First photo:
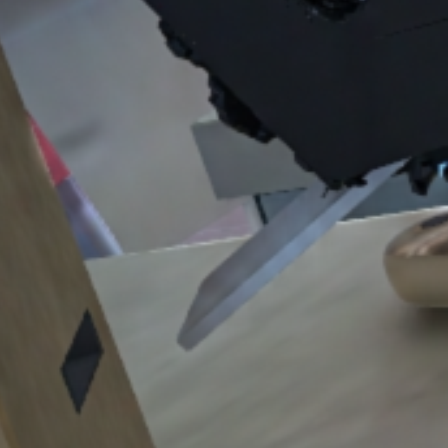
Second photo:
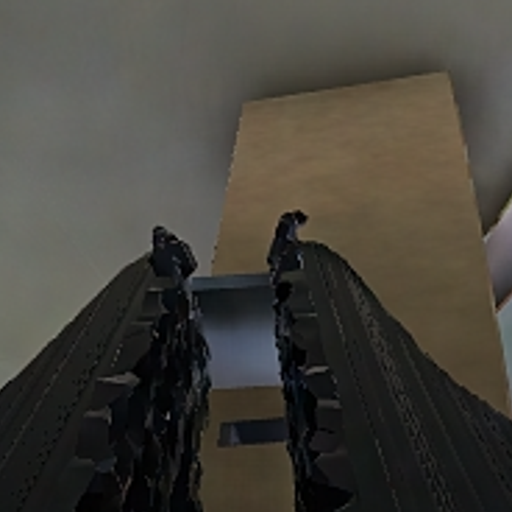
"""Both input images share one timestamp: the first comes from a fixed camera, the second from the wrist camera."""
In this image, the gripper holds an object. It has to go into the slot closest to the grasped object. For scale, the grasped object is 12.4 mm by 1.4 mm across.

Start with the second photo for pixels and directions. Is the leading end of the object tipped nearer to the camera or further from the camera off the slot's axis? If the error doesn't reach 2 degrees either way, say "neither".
Further

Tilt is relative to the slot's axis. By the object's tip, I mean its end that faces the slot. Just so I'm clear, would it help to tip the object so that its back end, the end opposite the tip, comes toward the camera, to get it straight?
No

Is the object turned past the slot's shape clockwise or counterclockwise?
counterclockwise

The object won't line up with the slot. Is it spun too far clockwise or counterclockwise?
It's spun 5° too far counterclockwise.

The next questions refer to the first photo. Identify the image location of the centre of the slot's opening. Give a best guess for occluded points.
(82, 359)

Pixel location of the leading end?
(193, 317)

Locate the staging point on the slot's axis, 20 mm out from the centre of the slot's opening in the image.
(302, 288)

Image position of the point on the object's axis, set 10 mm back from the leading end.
(273, 247)

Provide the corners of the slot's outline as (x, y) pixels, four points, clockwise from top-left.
(86, 316), (100, 352), (79, 406), (64, 368)

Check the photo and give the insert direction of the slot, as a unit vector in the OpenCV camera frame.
[-0.95, 0.31, 0.04]

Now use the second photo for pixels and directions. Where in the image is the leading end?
(256, 381)

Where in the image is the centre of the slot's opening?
(285, 429)

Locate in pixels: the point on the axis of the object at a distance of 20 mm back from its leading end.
(245, 323)

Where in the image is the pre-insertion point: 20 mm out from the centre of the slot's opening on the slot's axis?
(249, 321)

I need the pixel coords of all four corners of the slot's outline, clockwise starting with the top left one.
(232, 423), (340, 414), (340, 435), (229, 444)

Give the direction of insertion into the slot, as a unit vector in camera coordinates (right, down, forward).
[0.21, 0.87, 0.44]

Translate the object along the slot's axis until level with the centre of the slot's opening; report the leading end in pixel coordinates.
(273, 431)

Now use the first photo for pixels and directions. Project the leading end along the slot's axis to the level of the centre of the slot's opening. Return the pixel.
(84, 352)

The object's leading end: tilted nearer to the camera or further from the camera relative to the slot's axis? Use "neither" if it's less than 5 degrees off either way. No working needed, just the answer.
Further

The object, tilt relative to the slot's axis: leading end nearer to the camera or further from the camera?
Further
